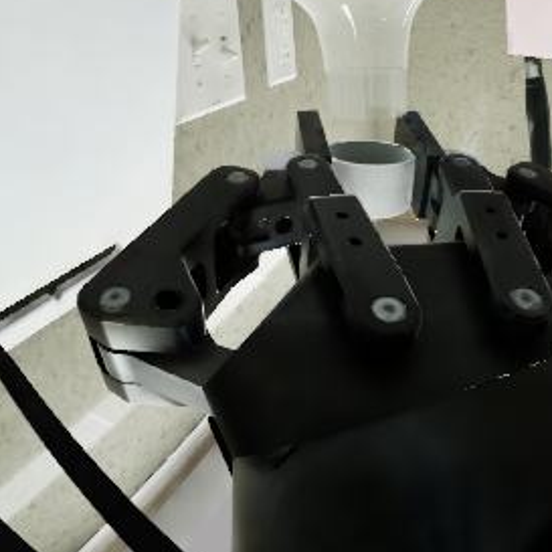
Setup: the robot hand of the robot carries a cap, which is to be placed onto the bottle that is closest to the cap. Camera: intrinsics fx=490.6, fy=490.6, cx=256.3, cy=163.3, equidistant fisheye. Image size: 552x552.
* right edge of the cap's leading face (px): (415, 154)
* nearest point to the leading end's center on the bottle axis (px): (368, 146)
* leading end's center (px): (368, 151)
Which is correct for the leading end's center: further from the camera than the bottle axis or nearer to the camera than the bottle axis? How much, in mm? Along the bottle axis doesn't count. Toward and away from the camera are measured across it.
Hard to tell from this view: probably between 14 mm nearer and 0 mm. A closer look or another angle would help.
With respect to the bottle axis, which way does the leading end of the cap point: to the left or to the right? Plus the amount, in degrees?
right, 4°
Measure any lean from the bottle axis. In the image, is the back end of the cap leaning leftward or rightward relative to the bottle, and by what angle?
Leftward, 4°
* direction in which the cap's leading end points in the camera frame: [-0.01, -0.95, -0.31]
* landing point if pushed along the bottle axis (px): (367, 117)
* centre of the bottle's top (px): (367, 113)
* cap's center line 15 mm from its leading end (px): (365, 196)
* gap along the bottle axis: 11 mm
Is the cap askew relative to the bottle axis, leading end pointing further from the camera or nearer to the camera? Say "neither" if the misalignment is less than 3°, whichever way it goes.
neither
